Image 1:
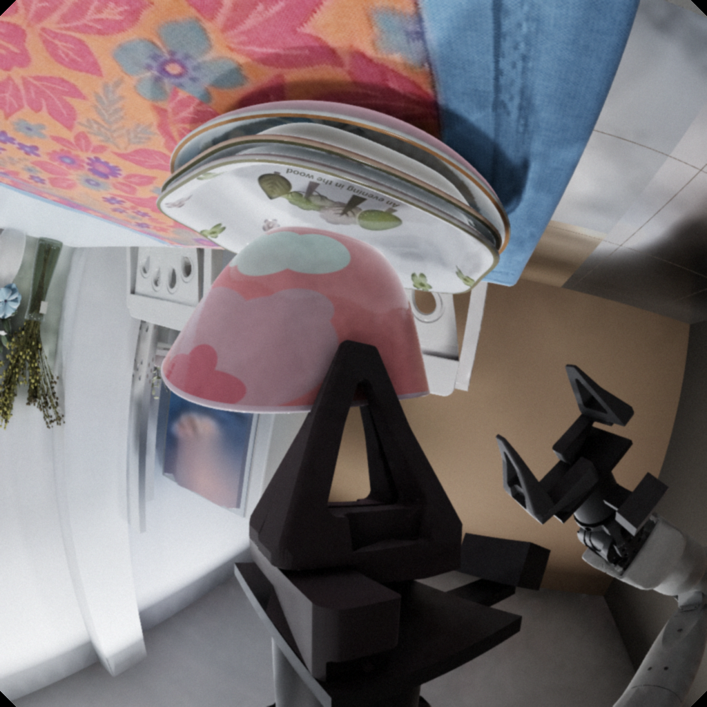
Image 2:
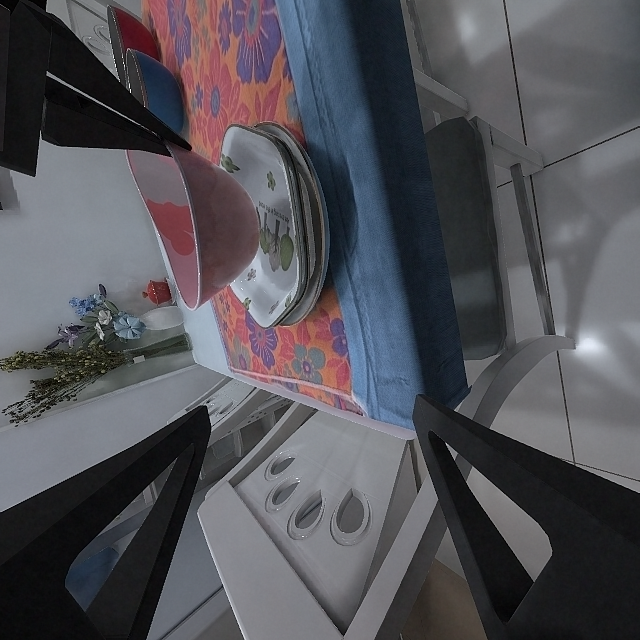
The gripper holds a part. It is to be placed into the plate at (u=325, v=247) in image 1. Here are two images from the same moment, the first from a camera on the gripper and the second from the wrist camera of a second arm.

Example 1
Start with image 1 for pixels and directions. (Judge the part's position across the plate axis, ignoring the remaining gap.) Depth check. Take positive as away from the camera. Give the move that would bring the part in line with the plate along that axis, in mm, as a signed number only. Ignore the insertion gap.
+11.3
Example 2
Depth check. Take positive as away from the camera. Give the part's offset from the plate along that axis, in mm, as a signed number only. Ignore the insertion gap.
-11.3
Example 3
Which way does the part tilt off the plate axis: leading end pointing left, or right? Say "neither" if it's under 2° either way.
neither
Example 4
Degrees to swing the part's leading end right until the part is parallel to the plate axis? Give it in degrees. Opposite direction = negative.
1
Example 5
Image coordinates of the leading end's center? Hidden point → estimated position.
(325, 248)
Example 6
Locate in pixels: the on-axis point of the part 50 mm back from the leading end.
(306, 335)
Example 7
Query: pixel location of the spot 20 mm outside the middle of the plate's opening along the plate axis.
(317, 279)
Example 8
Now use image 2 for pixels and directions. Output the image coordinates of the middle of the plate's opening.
(247, 237)
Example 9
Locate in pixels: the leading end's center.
(244, 226)
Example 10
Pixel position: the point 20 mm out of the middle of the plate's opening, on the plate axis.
(229, 238)
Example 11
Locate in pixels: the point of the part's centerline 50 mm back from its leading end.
(192, 227)
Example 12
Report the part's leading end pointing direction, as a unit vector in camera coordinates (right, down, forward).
[0.77, -0.25, 0.59]
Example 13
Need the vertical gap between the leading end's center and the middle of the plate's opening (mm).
3.6 mm
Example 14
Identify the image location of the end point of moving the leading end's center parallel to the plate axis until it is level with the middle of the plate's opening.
(247, 226)
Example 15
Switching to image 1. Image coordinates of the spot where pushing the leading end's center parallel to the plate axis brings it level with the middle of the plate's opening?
(327, 242)
